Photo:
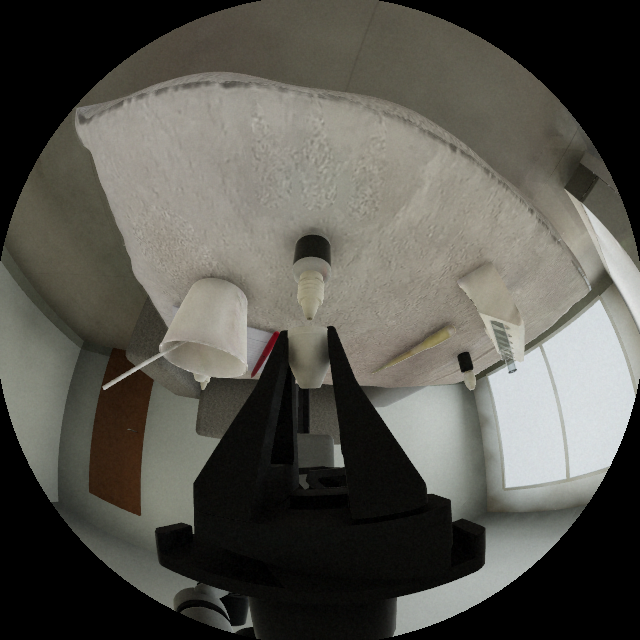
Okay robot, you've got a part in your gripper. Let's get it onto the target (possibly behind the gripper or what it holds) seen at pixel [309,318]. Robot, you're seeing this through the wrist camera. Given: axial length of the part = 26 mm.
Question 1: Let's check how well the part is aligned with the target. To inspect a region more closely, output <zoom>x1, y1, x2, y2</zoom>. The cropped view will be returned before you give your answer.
<zoom>250, 280, 360, 390</zoom>
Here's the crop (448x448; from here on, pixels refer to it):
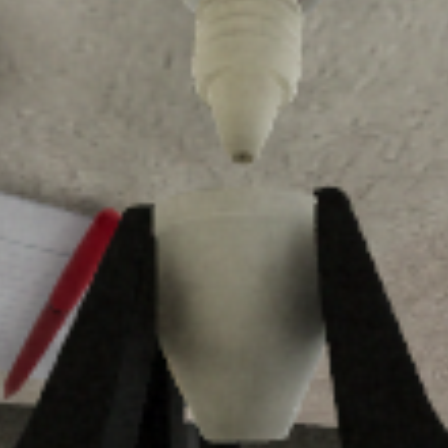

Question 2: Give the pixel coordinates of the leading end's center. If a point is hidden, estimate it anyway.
(239, 210)

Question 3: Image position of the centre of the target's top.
(242, 158)

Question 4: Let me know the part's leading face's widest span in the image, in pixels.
172 px

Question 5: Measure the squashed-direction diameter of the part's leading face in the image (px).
46 px

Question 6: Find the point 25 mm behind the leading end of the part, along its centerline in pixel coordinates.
(245, 434)

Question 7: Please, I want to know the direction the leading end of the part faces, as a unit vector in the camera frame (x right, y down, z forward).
[-0.04, -0.95, 0.31]

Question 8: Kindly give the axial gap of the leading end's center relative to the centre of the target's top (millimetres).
7.1 mm

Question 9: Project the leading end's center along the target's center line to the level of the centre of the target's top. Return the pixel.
(239, 157)

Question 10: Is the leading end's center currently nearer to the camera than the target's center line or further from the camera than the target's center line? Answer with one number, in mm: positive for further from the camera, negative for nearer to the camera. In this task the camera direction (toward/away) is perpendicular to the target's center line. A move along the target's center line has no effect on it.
-0.2

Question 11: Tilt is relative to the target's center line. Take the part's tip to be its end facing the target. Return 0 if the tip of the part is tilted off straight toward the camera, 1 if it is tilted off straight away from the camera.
0

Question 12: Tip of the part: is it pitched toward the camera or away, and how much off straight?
Toward, 14°

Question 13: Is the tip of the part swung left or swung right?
It's swung left.

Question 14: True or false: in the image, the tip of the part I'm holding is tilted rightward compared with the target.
False

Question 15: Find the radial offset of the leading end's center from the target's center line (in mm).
0.4 mm
